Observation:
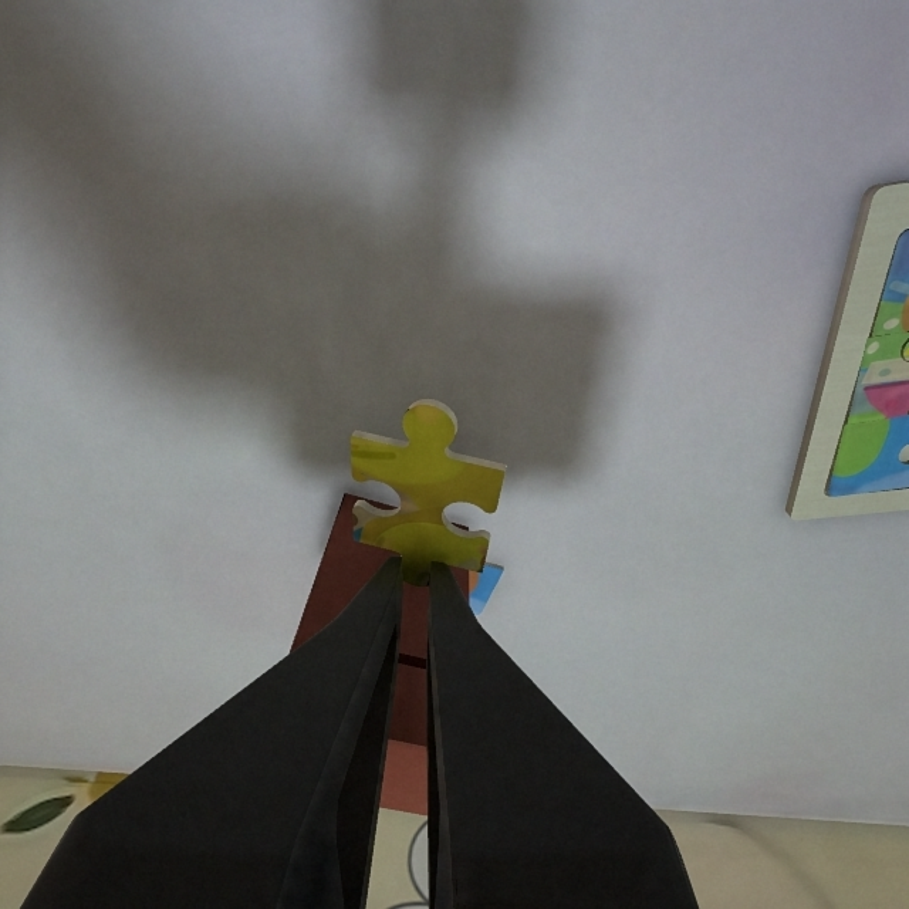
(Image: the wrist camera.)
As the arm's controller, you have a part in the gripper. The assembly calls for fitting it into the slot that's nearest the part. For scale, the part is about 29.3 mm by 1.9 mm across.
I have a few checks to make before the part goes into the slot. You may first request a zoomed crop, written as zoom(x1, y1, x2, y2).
zoom(170, 300, 580, 710)
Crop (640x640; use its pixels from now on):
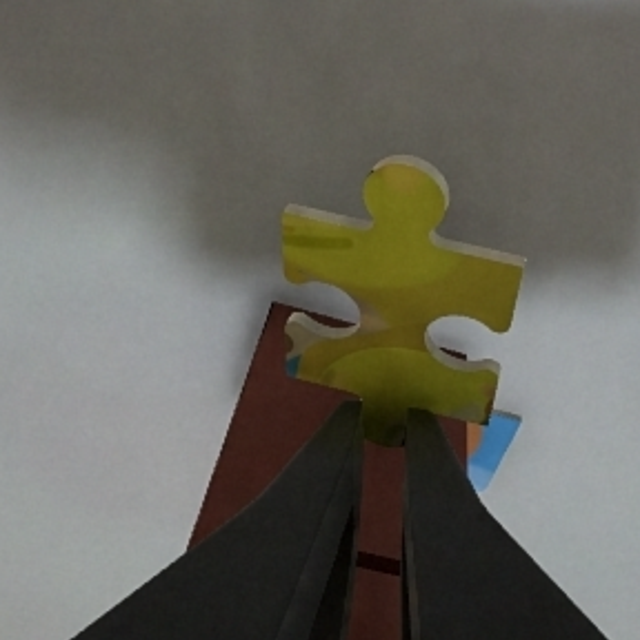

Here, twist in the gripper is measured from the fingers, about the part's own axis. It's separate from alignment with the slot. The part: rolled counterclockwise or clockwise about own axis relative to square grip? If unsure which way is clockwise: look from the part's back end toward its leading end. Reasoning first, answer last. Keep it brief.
Across its leading end, its midline runs from (361, 435) to (406, 446)
Square in the fingers, that would run from (360, 439) to (406, 442)
So it's rolled about 13° clockwise
So: Clockwise

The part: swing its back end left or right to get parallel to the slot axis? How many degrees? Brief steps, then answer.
Leading end at (383, 441)
30 mm back along its center line: (397, 293)
If it were straight, that would be at (448, 286)
The difference has a component of 43.5 px left
At about 7.87 px/mm, that's 43.5 / 7.87 = 5.5 mm
Its back end leans asin(5.5 / 30) = 11° that way, so its leading end points right
So: 11 degrees right

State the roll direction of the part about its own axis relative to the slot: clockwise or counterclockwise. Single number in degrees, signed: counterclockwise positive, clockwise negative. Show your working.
Across its leading end, its midline runs from (361, 435) to (406, 446)
Matched to the slot, that would run from (360, 438) to (406, 443)
So it's rolled about 10° clockwise
So: -10

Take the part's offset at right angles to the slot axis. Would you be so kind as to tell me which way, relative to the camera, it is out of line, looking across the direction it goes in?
Toward the camera

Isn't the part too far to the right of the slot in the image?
No

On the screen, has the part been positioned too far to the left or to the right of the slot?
It has been positioned too far to the left.

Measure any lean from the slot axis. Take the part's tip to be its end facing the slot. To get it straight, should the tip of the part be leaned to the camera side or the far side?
Lean it 9° to the camera side.

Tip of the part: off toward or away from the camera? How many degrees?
Away, 9°
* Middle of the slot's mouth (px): (344, 555)
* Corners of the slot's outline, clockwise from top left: (260, 528), (428, 566), (427, 582), (256, 544)
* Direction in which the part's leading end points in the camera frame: [-0.10, 0.77, 0.63]

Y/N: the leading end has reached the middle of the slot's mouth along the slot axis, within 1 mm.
No
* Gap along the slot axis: 33.3 mm
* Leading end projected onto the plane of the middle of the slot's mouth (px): (328, 571)
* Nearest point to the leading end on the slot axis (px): (400, 426)
